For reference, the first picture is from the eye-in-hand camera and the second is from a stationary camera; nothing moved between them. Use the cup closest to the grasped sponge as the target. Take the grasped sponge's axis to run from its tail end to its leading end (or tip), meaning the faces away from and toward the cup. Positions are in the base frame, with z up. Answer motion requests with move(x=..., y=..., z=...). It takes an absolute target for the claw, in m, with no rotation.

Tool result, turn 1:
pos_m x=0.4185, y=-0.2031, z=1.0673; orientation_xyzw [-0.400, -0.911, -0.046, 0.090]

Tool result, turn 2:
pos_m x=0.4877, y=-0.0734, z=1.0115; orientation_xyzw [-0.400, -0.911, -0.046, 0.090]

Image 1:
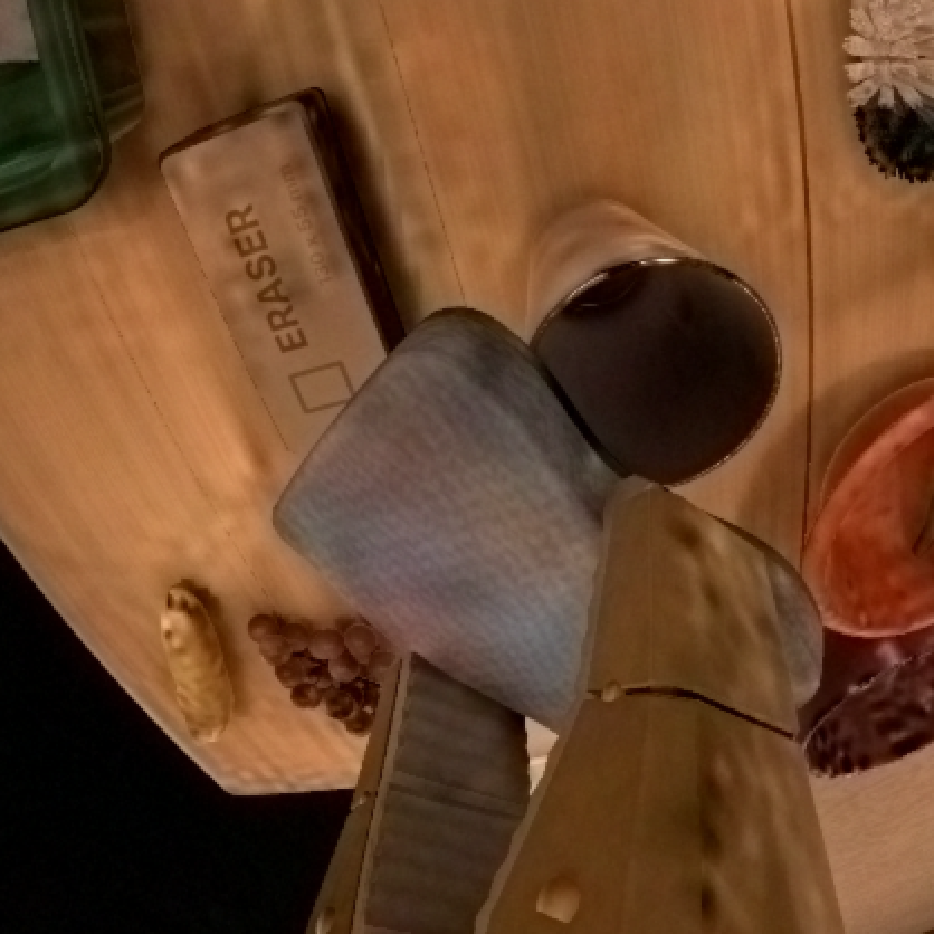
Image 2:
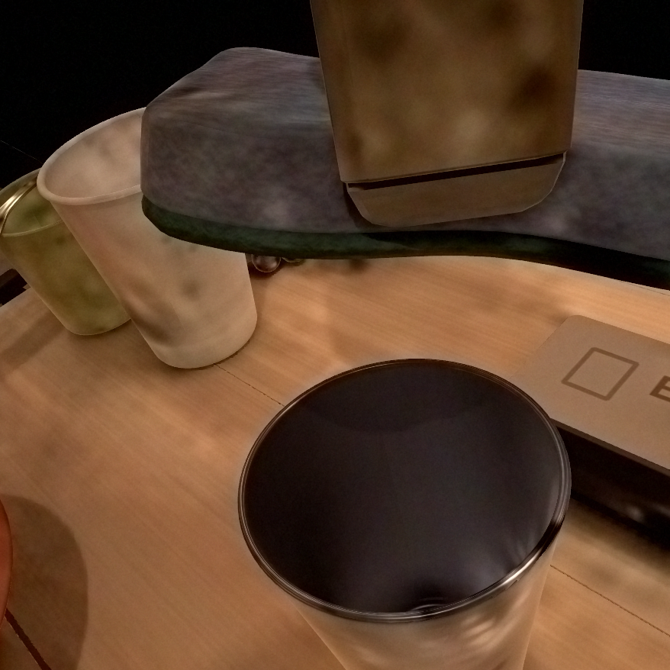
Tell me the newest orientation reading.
[-0.400, -0.911, -0.046, 0.090]
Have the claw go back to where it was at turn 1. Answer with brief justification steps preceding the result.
Now at x=0.4877, y=-0.0734, z=1.0115
Move by x=-0.0692, y=-0.1297, z=0.0558
x: 0.4877 - 0.0692 = 0.4185
y: -0.0734 - 0.1297 = -0.2031
z: 1.0115 + 0.0558 = 1.0673
Answer: move(x=0.4185, y=-0.2031, z=1.0673)
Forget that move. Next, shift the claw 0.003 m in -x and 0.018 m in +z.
move(x=0.4847, y=-0.0734, z=1.0295)
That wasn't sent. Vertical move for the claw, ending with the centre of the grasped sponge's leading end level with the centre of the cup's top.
move(x=0.4877, y=-0.0734, z=0.9623)
